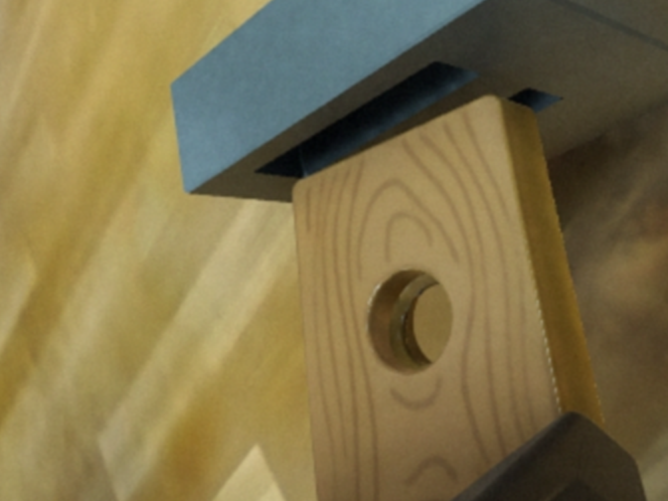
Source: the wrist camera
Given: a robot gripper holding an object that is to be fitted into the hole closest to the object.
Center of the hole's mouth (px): (360, 127)
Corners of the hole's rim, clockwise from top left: (252, 172), (432, 59), (484, 74), (304, 178)
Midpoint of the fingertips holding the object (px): (445, 484)
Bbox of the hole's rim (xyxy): [252, 59, 484, 178]
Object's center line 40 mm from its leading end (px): (443, 414)
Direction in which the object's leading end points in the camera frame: [-0.13, -0.92, 0.36]
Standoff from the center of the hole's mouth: 4.0 mm
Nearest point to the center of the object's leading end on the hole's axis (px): (365, 151)
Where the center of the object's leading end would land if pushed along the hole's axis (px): (396, 118)
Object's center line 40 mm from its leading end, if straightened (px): (463, 411)

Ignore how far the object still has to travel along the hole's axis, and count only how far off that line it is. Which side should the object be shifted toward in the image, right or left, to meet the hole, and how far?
Left, 5.8 mm

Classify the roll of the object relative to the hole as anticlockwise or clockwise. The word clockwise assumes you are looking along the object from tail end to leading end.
Clockwise

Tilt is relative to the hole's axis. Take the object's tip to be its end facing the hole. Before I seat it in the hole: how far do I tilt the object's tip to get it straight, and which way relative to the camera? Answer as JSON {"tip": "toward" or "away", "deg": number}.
{"tip": "toward", "deg": 3}

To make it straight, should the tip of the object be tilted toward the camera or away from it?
The tip should be tilted 3° toward the camera.

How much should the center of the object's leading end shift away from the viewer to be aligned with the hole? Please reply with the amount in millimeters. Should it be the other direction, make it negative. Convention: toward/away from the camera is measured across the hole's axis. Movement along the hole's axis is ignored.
0.4

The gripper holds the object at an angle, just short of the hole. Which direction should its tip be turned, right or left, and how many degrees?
Left, 4 degrees
